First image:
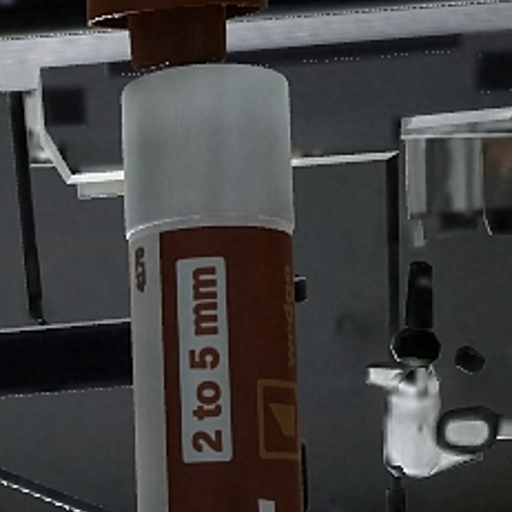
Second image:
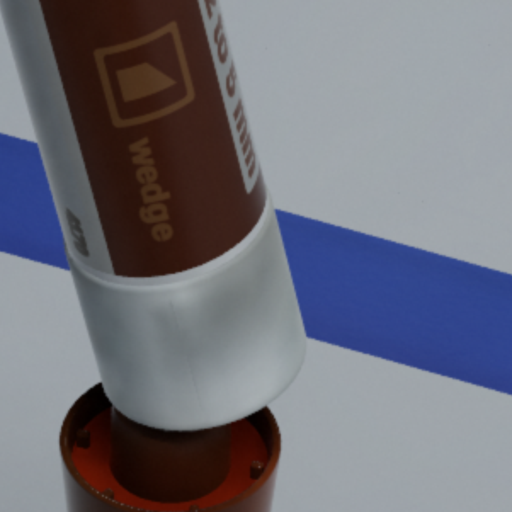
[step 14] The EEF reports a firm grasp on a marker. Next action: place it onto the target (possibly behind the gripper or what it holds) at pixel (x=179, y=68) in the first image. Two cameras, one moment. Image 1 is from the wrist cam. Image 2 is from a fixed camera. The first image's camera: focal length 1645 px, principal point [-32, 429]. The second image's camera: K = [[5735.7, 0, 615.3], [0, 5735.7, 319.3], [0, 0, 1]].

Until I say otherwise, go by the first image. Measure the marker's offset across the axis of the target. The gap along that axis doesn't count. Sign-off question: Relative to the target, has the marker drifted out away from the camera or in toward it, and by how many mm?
Out away from the camera, 2.2 mm

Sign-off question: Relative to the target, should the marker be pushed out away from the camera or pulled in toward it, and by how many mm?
In toward the camera, 2.2 mm

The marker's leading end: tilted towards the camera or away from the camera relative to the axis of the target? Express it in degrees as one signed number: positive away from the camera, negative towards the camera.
12.9

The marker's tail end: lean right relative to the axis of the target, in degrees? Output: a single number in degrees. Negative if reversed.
-1.1
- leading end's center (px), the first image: [204, 87]
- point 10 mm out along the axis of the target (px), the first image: [185, 163]
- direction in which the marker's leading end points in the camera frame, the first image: [-0.02, -1.00, 0.09]
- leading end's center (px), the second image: [205, 363]
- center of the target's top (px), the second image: [171, 393]
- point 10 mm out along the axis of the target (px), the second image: [173, 306]
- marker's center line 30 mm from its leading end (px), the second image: [131, 87]
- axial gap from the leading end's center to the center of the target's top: 2.1 mm
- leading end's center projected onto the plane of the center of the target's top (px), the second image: [204, 380]
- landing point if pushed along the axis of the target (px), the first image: [203, 68]
